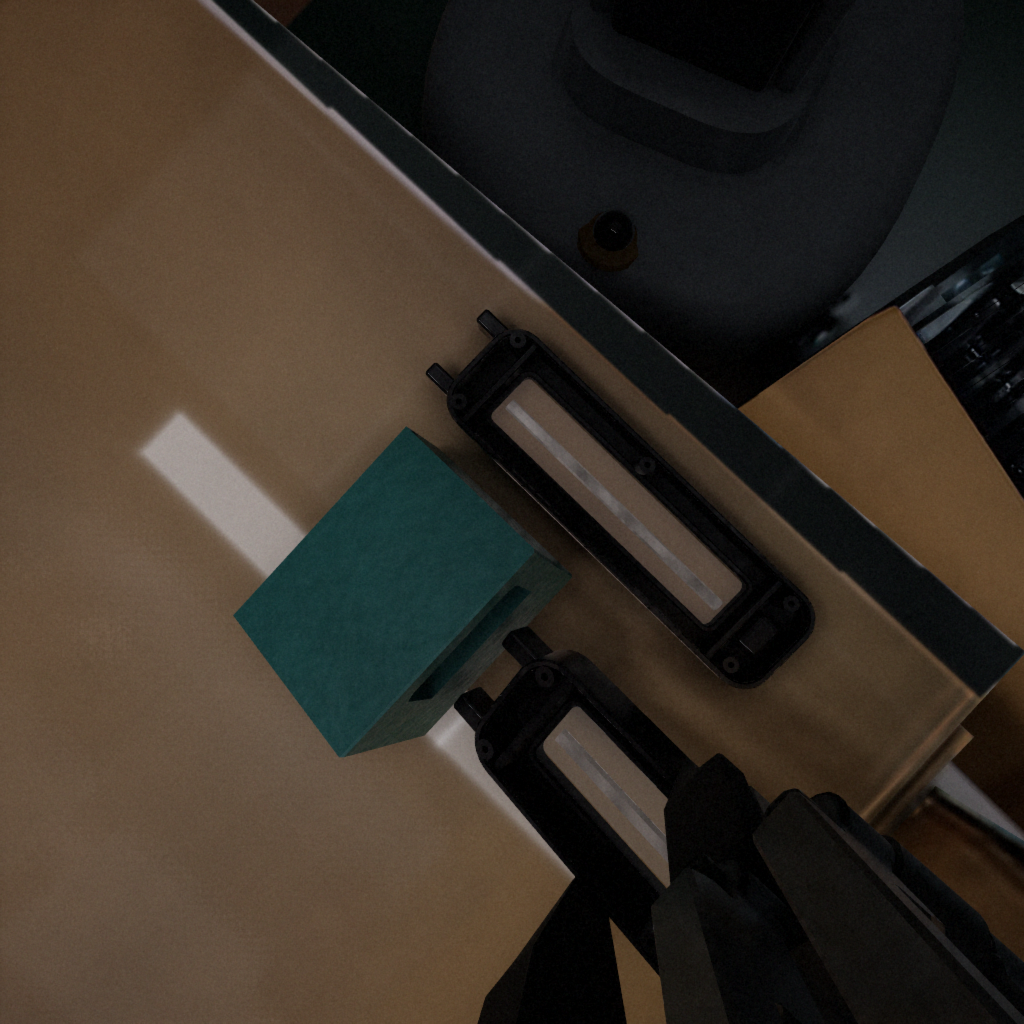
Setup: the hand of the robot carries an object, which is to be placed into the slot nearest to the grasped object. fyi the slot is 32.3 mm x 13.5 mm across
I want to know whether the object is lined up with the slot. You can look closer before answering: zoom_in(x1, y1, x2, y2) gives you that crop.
zoom_in(320, 540, 690, 910)
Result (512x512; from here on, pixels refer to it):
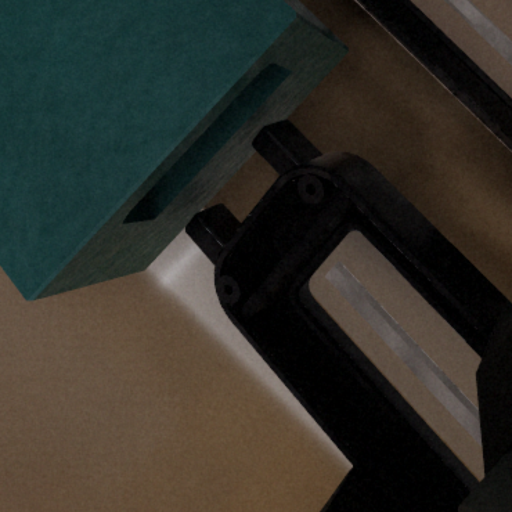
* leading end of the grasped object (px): [234, 173]
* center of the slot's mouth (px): [209, 144]
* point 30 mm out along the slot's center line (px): [350, 299]
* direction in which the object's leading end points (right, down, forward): [-0.68, -0.63, 0.38]
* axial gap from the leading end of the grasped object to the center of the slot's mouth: 2.6 mm
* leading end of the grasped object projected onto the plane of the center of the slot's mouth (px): [224, 161]
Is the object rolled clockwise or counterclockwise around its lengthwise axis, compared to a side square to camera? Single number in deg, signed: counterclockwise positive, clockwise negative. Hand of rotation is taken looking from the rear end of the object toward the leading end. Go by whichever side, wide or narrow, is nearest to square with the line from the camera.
30
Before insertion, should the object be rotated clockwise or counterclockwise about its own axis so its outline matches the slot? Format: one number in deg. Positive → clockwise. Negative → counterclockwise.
17
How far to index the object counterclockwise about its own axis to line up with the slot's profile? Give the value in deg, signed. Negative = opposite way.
-17
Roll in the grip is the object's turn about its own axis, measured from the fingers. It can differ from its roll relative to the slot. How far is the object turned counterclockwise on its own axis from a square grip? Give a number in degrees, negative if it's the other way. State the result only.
11
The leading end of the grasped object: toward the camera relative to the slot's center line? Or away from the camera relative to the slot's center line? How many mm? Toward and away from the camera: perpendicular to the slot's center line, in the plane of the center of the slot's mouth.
away, 14.8 mm
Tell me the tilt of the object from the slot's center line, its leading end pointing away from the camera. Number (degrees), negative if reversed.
1
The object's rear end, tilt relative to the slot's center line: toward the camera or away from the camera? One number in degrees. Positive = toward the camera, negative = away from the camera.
1
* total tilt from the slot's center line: 1 deg
